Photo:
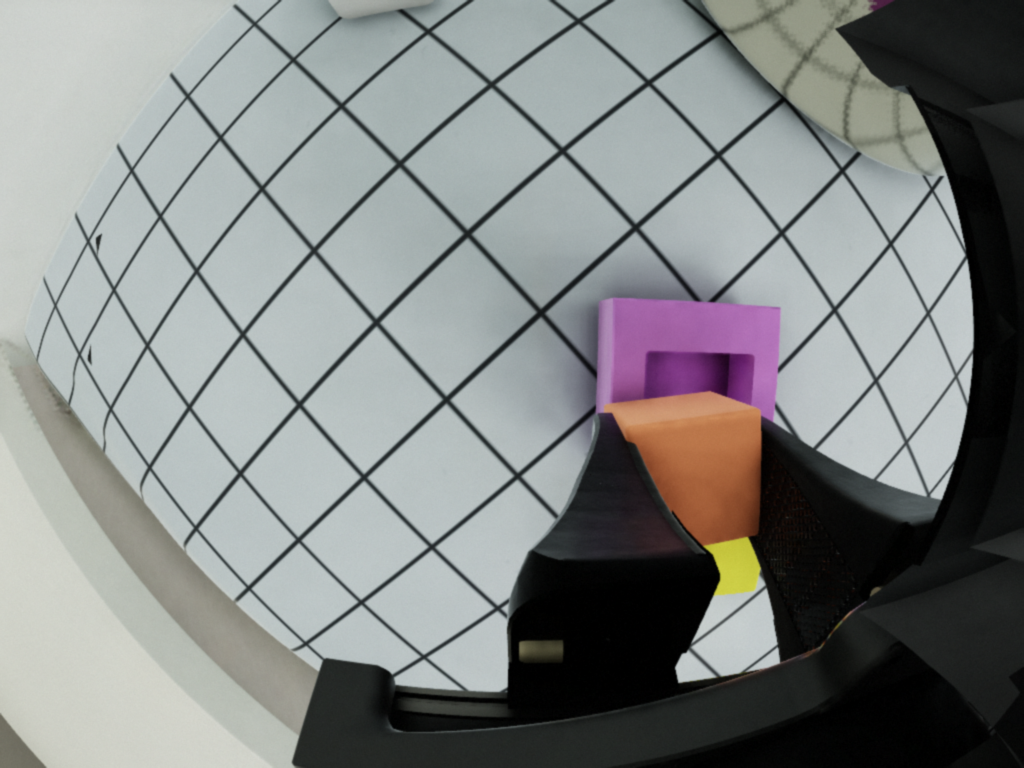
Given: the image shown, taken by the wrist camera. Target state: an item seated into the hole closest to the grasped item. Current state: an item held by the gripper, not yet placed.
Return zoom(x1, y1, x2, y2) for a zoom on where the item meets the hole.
zoom(480, 290, 820, 630)
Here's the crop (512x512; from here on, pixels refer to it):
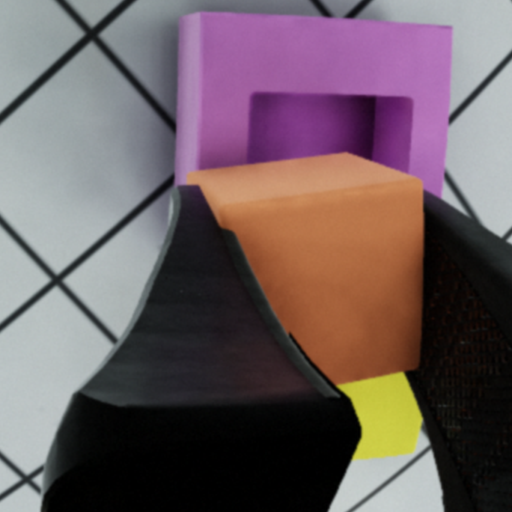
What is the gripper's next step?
Turn the item 7° clockwise, as seen from its back end. Move the item 11.5 mm to the right and 12.6 mm toward the top of the picture. Then guide it straight in.
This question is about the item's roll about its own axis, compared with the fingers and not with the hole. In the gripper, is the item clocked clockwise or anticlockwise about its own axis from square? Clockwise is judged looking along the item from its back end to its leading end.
Anticlockwise
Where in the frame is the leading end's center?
(274, 243)
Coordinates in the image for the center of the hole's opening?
(330, 180)
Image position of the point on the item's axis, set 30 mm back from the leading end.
(323, 289)
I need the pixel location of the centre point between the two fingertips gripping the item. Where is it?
(292, 226)
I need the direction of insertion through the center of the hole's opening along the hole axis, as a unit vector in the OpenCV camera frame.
[0.04, -0.14, 0.99]
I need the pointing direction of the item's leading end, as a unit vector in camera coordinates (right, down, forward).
[0.03, -0.11, 0.99]
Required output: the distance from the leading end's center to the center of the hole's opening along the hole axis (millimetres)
1.0 mm
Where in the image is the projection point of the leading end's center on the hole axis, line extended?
(331, 181)
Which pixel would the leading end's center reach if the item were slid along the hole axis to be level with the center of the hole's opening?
(272, 241)
